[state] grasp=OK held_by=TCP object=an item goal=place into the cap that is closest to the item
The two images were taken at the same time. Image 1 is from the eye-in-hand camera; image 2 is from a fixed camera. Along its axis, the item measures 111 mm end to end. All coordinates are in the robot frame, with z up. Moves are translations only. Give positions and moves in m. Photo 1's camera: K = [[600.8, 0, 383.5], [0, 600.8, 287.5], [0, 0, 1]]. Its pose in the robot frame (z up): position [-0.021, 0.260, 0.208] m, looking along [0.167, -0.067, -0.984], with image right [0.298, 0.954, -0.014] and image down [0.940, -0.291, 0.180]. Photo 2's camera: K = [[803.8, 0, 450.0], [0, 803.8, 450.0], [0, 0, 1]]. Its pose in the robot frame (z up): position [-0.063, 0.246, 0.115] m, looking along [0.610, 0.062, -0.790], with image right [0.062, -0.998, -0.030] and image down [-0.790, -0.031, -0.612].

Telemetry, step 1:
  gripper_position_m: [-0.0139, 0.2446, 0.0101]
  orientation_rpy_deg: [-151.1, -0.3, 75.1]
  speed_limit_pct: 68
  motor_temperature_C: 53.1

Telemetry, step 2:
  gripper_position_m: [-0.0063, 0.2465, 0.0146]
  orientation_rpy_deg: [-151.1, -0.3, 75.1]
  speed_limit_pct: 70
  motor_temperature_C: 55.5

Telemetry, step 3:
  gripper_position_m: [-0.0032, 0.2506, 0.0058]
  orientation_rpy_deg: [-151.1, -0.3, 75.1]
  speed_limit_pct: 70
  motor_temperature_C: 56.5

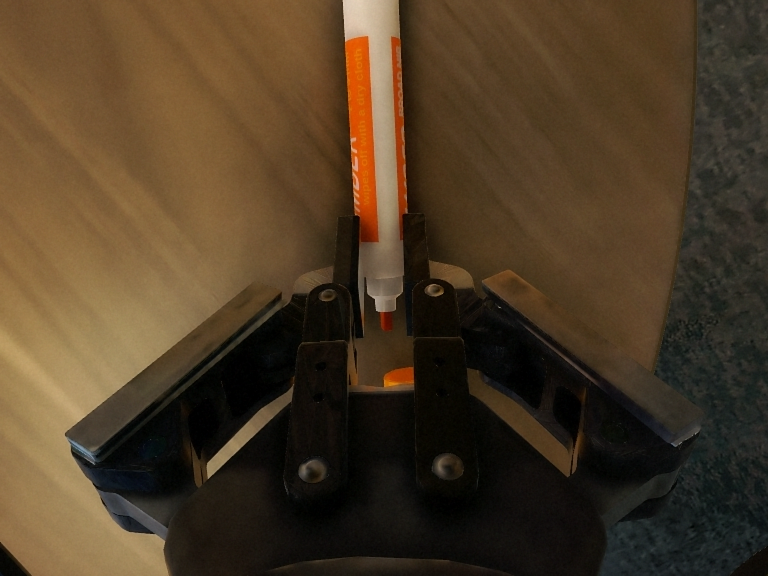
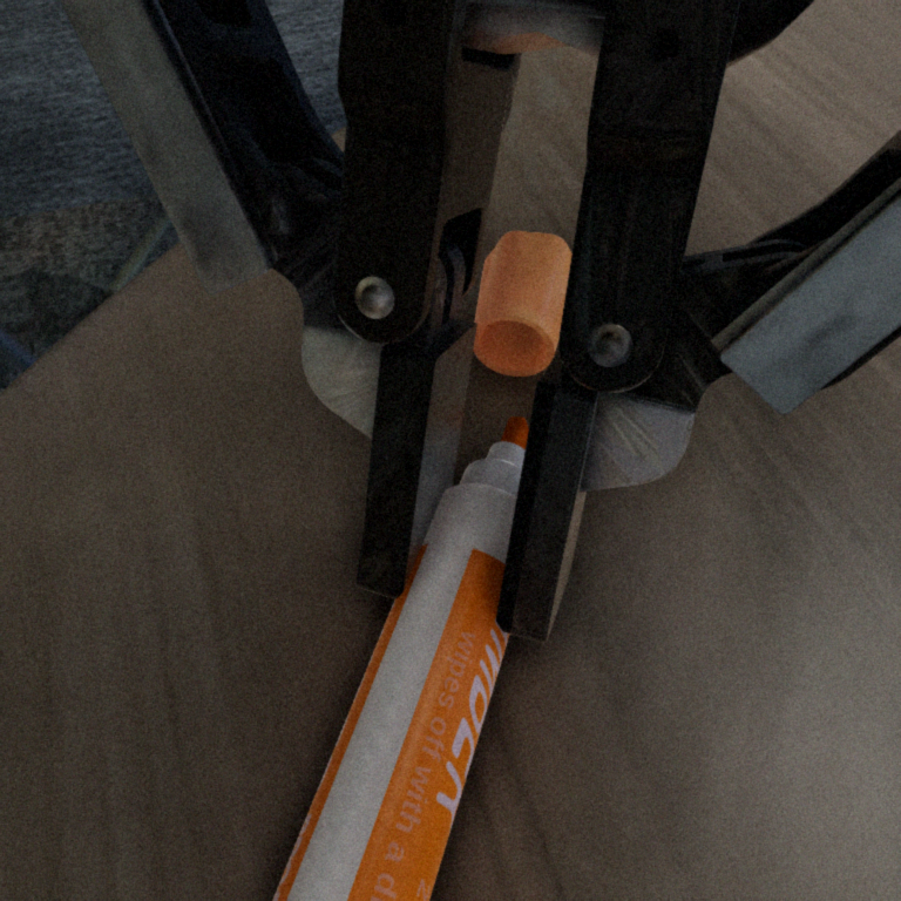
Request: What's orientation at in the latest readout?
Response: [-151.1, -0.3, 75.1]

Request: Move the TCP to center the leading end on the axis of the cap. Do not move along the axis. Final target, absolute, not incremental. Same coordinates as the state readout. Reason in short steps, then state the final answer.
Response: Now at [-0.0032, 0.2506, 0.0058]
Move by [0.0008, 0.0045, 0.0019]
x: -0.0032 + 0.0008 = -0.0024
y: 0.2506 + 0.0045 = 0.2551
z: 0.0058 + 0.0019 = 0.0077
Answer: [-0.0024, 0.2551, 0.0077]

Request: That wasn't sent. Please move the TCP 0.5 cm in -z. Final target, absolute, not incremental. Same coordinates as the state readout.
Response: [-0.0032, 0.2506, 0.0008]
